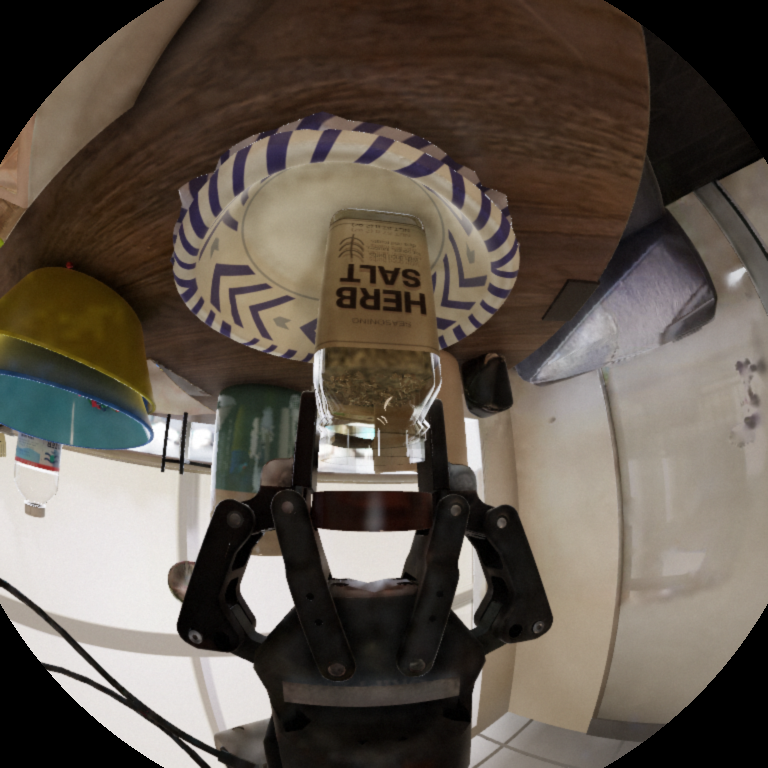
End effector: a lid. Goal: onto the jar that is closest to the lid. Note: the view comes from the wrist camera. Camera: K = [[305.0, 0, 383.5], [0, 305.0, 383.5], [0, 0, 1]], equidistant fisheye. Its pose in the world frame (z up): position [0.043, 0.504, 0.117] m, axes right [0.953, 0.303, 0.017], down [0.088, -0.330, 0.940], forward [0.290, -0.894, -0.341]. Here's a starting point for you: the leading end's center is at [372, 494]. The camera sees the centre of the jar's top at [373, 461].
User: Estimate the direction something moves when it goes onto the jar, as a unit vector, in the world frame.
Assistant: [0.00, 0.00, -1.00]
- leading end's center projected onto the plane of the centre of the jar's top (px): [371, 462]

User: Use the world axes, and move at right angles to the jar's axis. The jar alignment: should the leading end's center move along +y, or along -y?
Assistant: +y
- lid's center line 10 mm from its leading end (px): [372, 522]
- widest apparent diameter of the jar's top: 105 px
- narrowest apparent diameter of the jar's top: 10 px

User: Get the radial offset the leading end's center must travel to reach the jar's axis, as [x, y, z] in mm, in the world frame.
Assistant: [-0.5, 4.0, 0.0]

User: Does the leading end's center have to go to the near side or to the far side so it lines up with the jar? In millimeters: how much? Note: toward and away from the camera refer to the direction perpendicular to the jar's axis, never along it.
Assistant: Hard to tell from this view: probably between 18 mm to the near side and 1 mm to the near side. A closer look or another angle would help.
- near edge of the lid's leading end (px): [371, 490]

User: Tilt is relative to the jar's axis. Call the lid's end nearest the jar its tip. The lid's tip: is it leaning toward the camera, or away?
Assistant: away

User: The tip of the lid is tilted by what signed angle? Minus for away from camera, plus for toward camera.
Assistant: -4°
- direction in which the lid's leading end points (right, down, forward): [0.00, -0.91, 0.41]
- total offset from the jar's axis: 4 mm
